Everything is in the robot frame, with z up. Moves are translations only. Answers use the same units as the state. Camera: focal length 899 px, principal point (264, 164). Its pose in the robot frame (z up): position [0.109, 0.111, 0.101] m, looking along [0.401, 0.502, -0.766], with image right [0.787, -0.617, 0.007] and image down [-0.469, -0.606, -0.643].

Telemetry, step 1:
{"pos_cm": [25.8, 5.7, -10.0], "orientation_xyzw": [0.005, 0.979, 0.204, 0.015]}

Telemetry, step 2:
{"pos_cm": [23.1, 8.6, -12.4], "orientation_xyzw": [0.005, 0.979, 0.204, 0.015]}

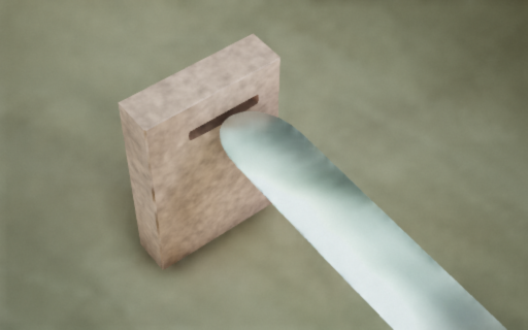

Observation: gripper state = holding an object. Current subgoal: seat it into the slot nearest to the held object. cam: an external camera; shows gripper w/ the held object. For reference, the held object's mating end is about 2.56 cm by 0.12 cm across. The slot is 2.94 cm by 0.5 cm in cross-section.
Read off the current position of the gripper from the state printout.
[23.1, 8.6, -12.4]

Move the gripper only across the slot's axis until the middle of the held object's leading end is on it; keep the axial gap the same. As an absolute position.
[22.9, 8.6, -12.7]

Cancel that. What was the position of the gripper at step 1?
[25.8, 5.7, -10.0]
